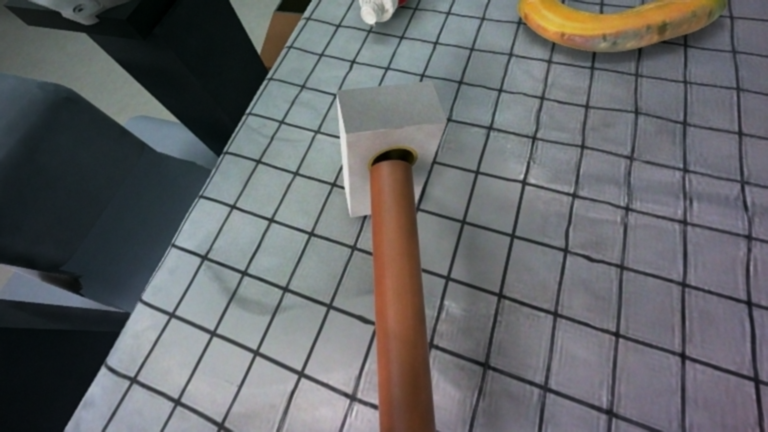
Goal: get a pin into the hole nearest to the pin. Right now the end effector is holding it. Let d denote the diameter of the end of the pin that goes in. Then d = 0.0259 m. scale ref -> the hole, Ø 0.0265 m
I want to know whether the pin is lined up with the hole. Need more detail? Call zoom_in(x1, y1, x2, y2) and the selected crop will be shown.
zoom_in(290, 70, 510, 290)
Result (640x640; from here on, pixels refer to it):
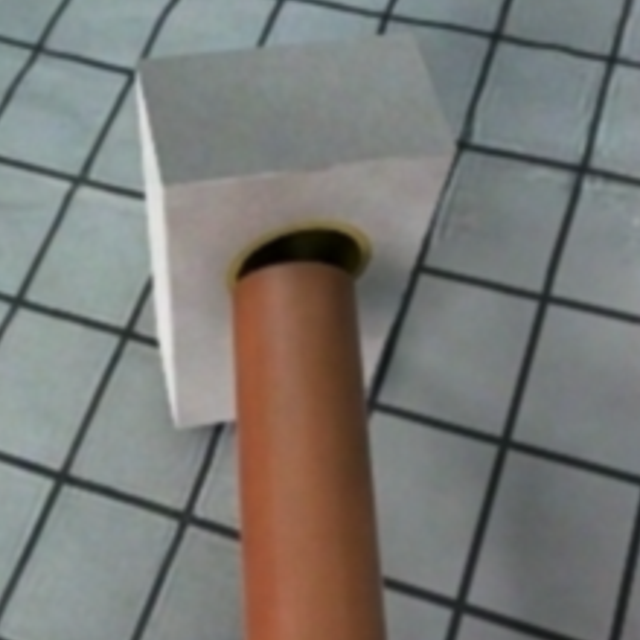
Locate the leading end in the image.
x=293, y=289
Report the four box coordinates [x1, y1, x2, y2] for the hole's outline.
[236, 228, 361, 305]
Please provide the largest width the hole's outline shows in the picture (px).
128 px
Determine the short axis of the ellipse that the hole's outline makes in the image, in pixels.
70 px
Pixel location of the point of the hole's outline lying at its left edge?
x=237, y=286
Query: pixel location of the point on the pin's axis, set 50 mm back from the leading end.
x=309, y=526
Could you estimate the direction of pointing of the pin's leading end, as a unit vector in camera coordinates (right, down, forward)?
[-0.05, -0.95, 0.32]
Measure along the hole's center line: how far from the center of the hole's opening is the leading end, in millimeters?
3 mm
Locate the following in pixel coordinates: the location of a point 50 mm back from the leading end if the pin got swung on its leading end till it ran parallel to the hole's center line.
x=354, y=513
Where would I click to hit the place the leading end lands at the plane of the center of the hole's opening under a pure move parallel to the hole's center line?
x=289, y=276
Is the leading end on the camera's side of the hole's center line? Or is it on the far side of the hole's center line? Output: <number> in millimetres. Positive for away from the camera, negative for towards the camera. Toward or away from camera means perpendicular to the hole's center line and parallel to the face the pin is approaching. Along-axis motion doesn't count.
2
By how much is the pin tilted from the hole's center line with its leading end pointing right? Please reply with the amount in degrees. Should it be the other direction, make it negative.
10
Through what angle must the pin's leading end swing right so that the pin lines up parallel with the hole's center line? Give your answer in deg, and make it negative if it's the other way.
-10
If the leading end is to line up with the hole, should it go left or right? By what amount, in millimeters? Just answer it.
right, 2 mm
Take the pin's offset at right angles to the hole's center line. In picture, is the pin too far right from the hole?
No
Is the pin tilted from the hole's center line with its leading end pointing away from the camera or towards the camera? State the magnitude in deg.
towards, 4°
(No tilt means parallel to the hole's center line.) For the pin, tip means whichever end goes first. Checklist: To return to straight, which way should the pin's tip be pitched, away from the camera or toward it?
The tip should be pitched 4° away from the camera.
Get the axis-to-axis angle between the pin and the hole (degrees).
11°
